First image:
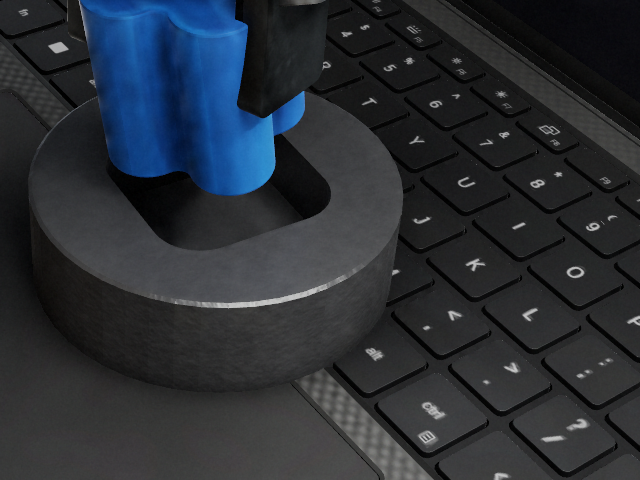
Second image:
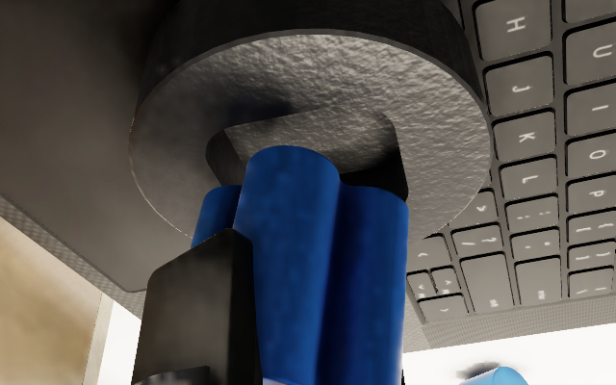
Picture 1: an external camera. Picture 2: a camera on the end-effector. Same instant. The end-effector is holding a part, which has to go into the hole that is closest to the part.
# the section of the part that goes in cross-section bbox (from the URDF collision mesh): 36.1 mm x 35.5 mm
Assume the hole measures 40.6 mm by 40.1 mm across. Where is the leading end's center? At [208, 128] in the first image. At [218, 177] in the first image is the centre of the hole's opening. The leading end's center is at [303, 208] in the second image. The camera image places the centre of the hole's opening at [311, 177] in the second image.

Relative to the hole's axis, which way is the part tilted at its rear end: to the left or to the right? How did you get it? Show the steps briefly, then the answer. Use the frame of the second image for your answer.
Leading end at [303, 208]
30 mm back along its center line: [282, 349]
If it were straight, that would be at [305, 346]
The difference has a component of 23.4 px to the left
At about 5.61 px/mm, that's 23.4 / 5.61 = 4.2 mm
Its rear end leans asin(4.2 / 30) = 8° that way, so its leading end points to the right
Final answer: left

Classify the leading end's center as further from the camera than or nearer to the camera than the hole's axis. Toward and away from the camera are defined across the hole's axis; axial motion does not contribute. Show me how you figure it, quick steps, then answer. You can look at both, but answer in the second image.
The second image: leading end at [303, 208], hole at [311, 177]
The first image: leading end at [208, 128], hole at [218, 177]
Let g be the gap along the axis, d the offset away from the second image's camera, and s the offset to the right in the second image
s ≈ -1.8 mm
In the second image it looks 6.5 mm out along the axis: 0.78 g + 0.63 d + 0.01 s = 6.5
In the first image it looks 10.1 mm out along the axis: 0.78 g - 0.59 d + 0.18 s = 10.1
Solving: g = 10.9 mm, d = -3.2 mm
Final answer: nearer

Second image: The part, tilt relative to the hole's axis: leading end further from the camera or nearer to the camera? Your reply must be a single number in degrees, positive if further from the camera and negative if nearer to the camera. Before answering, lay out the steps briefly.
Leading end at [303, 208]
30 mm back along its center line: [282, 349]
If it were straight, that would be at [305, 346]
The difference has a component of 4.7 px further from the camera
At about 2.23 px/mm, that's 4.7 / 2.23 = 2.1 mm
Its rear end leans asin(2.1 / 30) = 4° that way, so its leading end points nearer to the camera
Final answer: -4

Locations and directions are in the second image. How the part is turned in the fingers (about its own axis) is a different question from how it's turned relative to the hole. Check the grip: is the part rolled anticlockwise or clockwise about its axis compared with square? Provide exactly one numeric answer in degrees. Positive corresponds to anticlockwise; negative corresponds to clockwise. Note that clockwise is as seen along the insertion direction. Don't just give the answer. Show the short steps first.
Across its leading end, its midline runs from [229, 172] to [368, 240]
Square in the fingers, that would run from [243, 164] to [354, 245]
So it's rolled about 14° anticlockwise
Final answer: +14

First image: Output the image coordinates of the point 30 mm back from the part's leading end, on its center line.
[195, 14]

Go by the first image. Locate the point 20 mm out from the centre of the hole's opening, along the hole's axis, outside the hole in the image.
[221, 100]

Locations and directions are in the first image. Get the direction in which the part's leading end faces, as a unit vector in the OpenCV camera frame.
[0.03, 0.68, 0.73]

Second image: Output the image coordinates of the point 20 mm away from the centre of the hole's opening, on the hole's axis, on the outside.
[313, 254]

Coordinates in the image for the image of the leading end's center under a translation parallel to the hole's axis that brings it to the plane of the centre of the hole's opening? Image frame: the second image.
[303, 168]

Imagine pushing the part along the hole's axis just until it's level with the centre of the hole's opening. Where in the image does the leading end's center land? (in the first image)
[206, 169]
